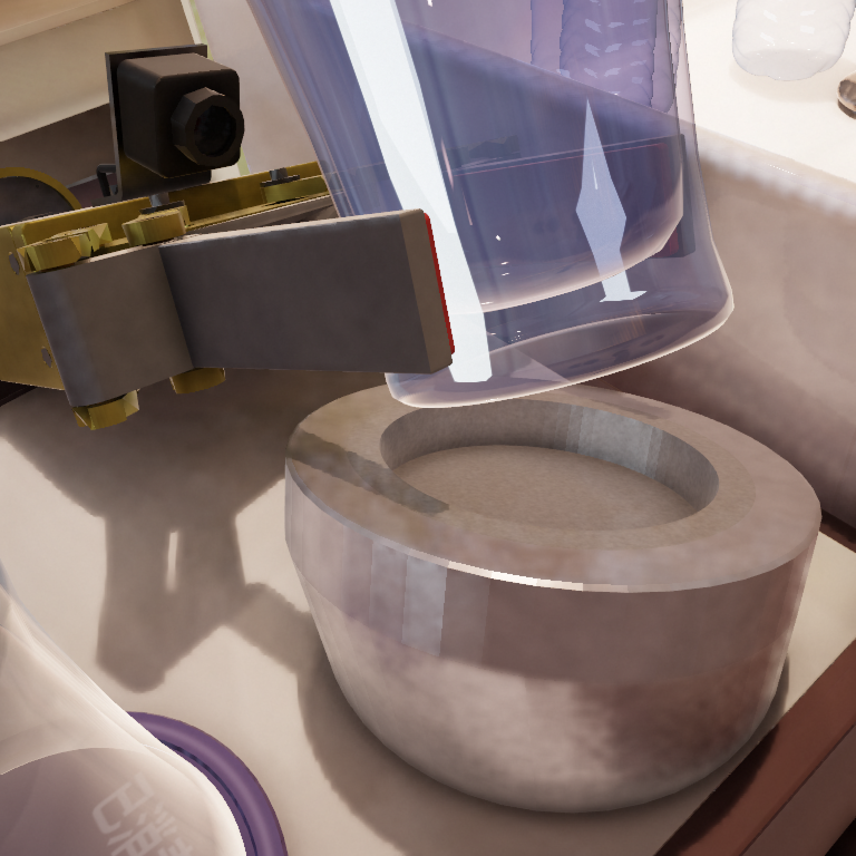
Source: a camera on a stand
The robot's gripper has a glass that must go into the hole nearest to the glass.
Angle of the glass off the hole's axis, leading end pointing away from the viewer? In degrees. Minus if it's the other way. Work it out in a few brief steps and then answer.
If it were straight, the glass would be seen about 75° from end-on
It's seen about 80° from end-on
Its rear end leans 80 - 75 = 5° away from the viewer, so its leading end points toward the viewer
Answer: -5

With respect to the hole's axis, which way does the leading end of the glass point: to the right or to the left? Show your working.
Leading end at (558, 355)
50 mm back along its center line: (487, 75)
If it were straight, that would be at (596, 59)
The difference has a component of 108.3 px to the left
At about 6.02 px/mm, that's 108.3 / 6.02 = 18.0 mm
Its rear end leans asin(18.0 / 50) = 21° that way, so its leading end points to the right
Answer: right

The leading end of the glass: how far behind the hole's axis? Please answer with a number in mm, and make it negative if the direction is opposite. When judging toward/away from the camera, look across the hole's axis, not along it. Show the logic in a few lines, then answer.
Leading end at (558, 355), hole at (546, 452)
Gap along the axis ≈ 19.6 mm
Pushed straight in, it lands at (546, 454)
Its miss has a component of 1.6 px toward the viewer
Scale that way ≈ 1.91 px/mm
Offset = 1.6 / 1.91 = 0.8 mm
Answer: -0.8

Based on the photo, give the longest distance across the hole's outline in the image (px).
341

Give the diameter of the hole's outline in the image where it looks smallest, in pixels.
125

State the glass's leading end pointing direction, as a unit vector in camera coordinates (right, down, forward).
[0.28, 0.94, 0.21]
